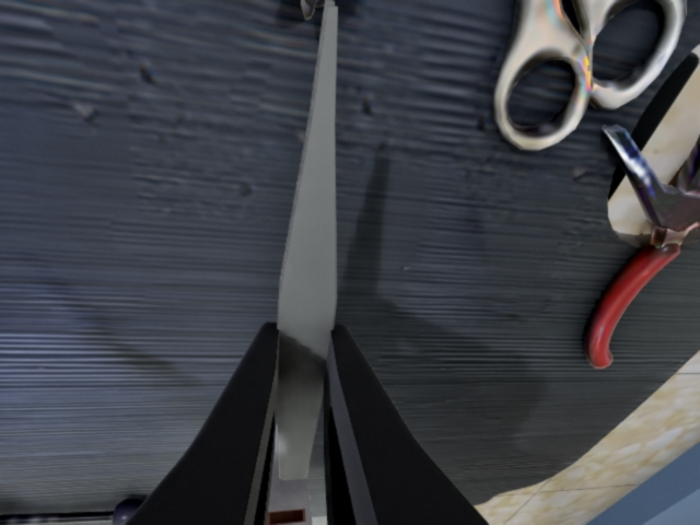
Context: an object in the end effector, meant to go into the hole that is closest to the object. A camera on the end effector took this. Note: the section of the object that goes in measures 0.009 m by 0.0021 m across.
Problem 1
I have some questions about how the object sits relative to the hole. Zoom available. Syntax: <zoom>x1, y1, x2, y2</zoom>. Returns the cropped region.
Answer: <zoom>200, 365, 360, 525</zoom>
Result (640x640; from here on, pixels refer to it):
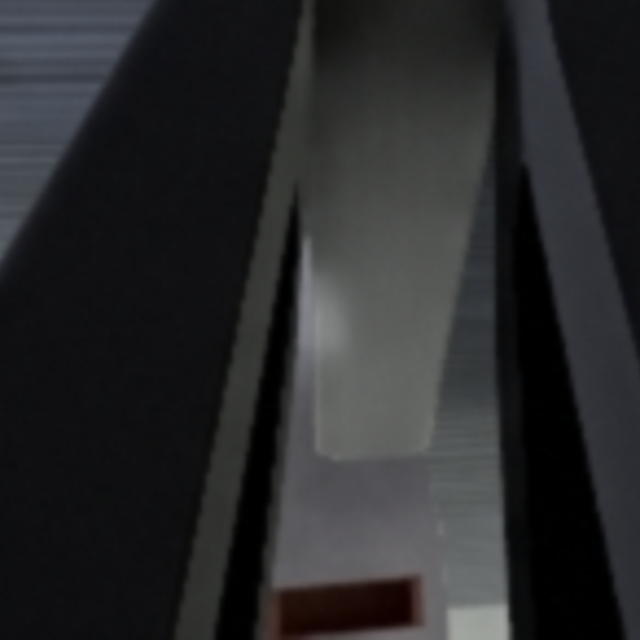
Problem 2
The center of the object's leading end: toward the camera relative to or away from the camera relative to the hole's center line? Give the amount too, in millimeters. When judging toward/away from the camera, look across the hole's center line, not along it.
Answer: 4 mm away
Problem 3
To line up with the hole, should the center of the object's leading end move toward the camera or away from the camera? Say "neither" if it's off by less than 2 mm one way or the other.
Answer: toward
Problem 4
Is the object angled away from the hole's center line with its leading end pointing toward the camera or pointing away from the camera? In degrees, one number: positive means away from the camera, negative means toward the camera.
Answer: 0
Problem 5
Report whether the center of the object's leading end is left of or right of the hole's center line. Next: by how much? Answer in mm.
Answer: 1 mm right
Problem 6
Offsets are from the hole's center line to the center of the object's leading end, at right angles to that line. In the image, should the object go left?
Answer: Yes
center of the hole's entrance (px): [346, 608]
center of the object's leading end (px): [371, 445]
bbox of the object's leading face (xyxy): [315, 428, 427, 461]
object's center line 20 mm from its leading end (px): [382, 302]
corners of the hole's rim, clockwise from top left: [279, 592], [410, 579], [412, 624], [278, 638]
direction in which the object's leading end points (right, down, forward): [-0.12, 0.78, 0.61]
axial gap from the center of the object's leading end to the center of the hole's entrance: 19 mm
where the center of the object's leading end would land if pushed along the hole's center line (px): [359, 557]
